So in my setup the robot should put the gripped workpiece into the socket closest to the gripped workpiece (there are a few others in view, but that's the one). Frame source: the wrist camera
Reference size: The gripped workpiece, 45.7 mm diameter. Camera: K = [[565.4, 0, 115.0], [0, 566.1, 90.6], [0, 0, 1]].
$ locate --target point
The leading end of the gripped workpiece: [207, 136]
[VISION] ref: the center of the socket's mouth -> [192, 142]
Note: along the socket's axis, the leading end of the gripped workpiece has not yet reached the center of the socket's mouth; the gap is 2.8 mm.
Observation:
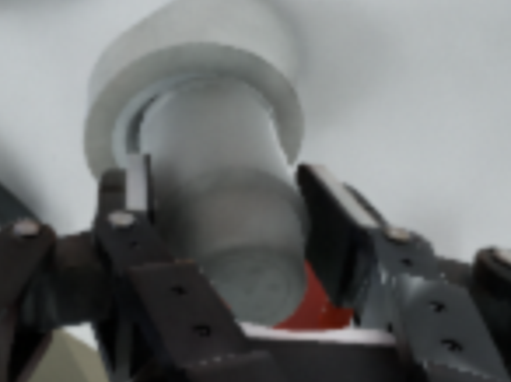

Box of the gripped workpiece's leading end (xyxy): [139, 74, 276, 193]
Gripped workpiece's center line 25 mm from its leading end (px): [217, 177]
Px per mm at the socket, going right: 2.9
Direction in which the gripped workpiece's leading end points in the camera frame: [0.03, -0.41, 0.91]
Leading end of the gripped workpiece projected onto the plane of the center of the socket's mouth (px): [206, 131]

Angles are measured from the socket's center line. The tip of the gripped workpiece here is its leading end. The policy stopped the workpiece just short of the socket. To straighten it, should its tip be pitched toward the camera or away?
Its tip should be pitched toward the camera.

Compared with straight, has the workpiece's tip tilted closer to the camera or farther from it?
Farther from the camera.

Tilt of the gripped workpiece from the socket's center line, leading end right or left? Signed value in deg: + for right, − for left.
0

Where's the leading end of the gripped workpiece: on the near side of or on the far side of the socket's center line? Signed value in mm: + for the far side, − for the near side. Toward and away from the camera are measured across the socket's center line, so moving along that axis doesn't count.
-3.4

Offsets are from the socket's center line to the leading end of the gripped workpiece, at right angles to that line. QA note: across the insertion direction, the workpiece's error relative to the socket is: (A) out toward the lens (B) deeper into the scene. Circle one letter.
A
